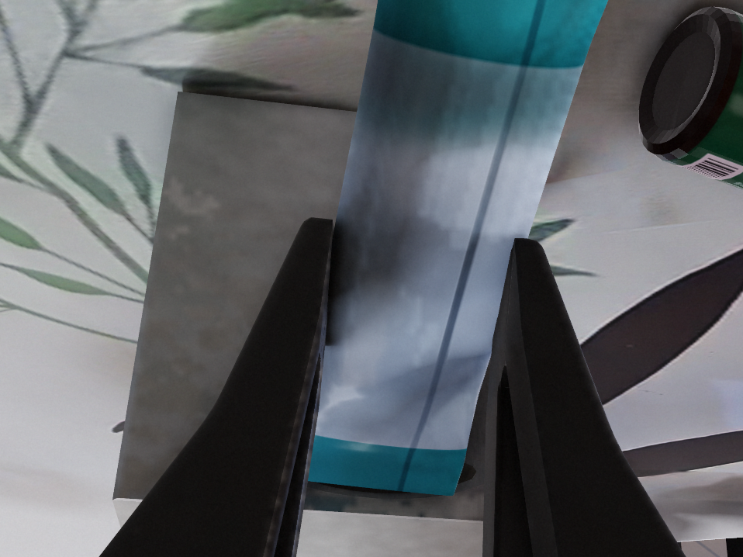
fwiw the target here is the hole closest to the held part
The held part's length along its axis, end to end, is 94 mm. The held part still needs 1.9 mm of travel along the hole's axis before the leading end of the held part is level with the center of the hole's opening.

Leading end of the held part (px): (369, 486)
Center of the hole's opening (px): (377, 467)
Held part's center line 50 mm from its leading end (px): (440, 206)
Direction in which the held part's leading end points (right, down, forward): [-0.20, 0.74, 0.64]
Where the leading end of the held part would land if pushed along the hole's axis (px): (368, 490)
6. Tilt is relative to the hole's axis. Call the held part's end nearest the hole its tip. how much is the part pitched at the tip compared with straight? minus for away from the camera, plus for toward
+21.0°
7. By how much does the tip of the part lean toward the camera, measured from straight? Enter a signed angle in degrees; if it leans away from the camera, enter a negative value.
21.0°
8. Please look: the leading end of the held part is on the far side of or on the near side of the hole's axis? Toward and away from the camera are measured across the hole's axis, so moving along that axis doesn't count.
Near side
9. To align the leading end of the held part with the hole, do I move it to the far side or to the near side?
Far side
